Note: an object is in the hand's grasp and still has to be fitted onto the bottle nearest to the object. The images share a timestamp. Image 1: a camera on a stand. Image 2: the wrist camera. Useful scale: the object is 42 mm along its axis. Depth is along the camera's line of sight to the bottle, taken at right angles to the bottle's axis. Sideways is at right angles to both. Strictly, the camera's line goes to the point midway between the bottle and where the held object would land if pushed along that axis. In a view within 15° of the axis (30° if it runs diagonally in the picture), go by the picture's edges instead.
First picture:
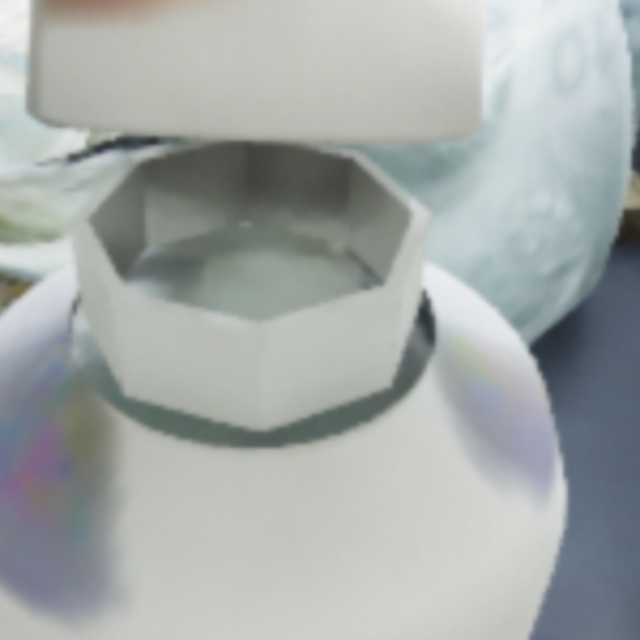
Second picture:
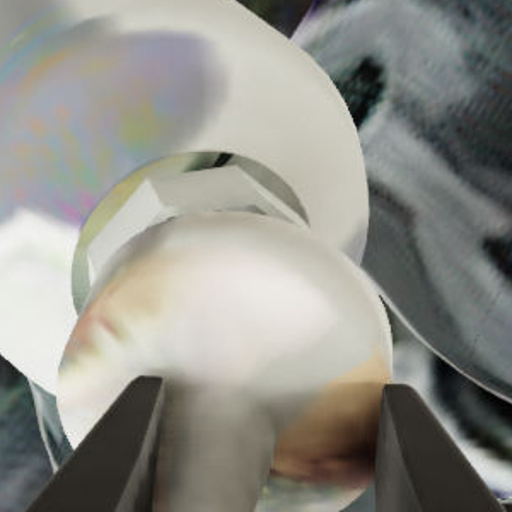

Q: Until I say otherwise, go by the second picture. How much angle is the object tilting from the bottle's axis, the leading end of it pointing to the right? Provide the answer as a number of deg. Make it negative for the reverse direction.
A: +24.9
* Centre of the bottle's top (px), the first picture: (251,215)
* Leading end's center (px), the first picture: (252,127)
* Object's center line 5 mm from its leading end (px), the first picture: (255,66)
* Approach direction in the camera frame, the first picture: [-0.09, 0.86, 0.50]
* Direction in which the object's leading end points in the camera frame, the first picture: [-0.05, 0.99, 0.09]
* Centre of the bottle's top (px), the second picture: (216,306)
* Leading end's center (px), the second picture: (237,339)
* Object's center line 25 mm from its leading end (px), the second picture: (203,500)
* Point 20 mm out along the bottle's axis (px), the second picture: (264,392)
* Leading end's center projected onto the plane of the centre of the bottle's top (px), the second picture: (217,304)
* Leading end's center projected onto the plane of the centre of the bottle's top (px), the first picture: (252,217)
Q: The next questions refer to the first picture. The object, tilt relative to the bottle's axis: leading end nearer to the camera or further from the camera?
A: Nearer
